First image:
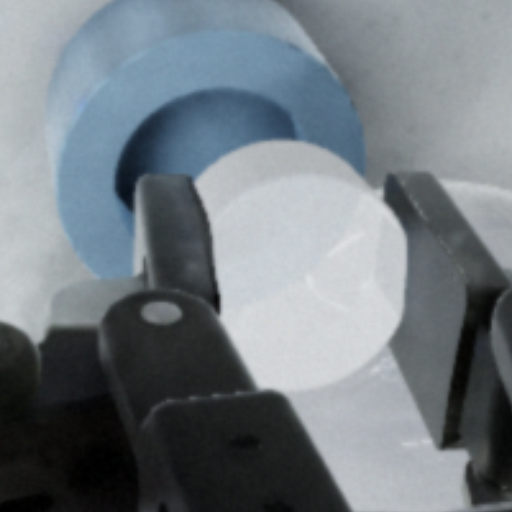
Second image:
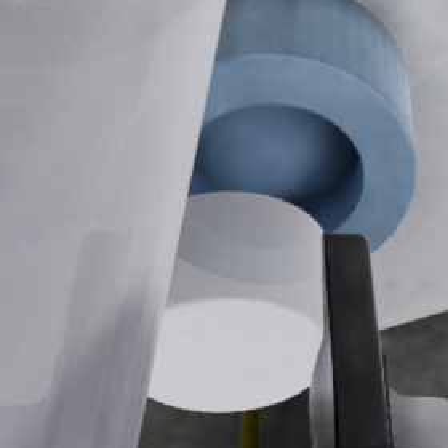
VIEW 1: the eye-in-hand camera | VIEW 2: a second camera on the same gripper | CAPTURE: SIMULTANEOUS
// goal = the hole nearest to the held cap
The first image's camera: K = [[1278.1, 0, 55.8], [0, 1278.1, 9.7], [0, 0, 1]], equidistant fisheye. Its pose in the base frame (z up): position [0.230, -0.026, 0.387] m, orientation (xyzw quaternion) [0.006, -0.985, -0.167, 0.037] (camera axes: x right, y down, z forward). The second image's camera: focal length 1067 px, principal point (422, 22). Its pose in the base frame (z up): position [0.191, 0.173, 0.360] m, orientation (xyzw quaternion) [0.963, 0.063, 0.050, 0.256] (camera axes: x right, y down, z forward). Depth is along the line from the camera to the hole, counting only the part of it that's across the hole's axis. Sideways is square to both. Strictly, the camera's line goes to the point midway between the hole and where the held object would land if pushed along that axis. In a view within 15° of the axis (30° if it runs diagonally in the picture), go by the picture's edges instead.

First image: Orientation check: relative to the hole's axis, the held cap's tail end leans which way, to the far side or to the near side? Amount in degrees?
12 degrees to the near side
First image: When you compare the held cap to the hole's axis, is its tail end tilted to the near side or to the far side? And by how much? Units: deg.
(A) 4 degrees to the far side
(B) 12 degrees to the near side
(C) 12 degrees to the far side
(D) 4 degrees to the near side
B
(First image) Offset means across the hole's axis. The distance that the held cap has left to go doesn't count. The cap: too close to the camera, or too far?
Too far
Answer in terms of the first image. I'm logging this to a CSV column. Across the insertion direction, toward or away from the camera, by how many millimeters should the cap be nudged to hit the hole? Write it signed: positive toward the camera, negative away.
3
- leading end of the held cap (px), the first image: (276, 243)
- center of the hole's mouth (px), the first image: (214, 181)
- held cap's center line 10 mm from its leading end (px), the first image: (289, 266)
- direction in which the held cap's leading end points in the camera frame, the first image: [-0.01, -0.13, 0.99]
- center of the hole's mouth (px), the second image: (272, 179)
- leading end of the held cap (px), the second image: (229, 253)
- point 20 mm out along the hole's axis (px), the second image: (264, 262)
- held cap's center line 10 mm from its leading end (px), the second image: (227, 312)
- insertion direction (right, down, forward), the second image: [-0.06, -0.50, 0.86]
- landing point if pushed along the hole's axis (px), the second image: (239, 175)
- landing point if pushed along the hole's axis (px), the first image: (248, 182)
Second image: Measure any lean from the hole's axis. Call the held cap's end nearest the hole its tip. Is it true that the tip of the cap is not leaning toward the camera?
No
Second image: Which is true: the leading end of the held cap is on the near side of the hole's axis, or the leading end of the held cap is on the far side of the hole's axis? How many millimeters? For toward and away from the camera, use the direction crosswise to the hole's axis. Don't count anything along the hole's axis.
0 mm
